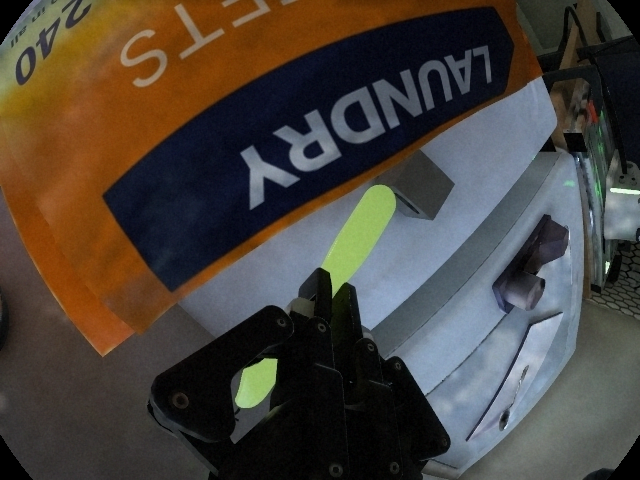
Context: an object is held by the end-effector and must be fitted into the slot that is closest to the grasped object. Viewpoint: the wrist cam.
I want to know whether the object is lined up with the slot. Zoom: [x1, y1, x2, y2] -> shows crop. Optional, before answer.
[300, 120, 490, 310]
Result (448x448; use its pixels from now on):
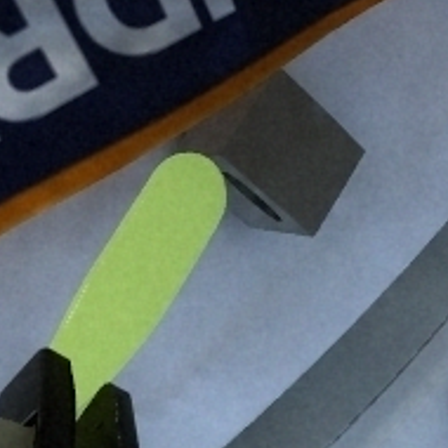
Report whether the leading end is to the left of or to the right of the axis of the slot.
left
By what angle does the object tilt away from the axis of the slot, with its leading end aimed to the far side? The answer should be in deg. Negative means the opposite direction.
3
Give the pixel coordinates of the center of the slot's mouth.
(252, 197)
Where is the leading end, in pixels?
(210, 160)
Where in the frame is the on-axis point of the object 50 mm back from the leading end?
(103, 323)
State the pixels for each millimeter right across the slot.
3.6
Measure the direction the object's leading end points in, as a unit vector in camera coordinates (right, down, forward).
[0.56, -0.83, 0.02]
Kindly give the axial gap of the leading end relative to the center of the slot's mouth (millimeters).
2.4 mm
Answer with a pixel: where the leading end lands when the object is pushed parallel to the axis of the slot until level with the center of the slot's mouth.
(215, 153)
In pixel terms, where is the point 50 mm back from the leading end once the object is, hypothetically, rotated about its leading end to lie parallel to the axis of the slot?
(99, 320)
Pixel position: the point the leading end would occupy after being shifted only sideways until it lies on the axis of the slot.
(247, 204)
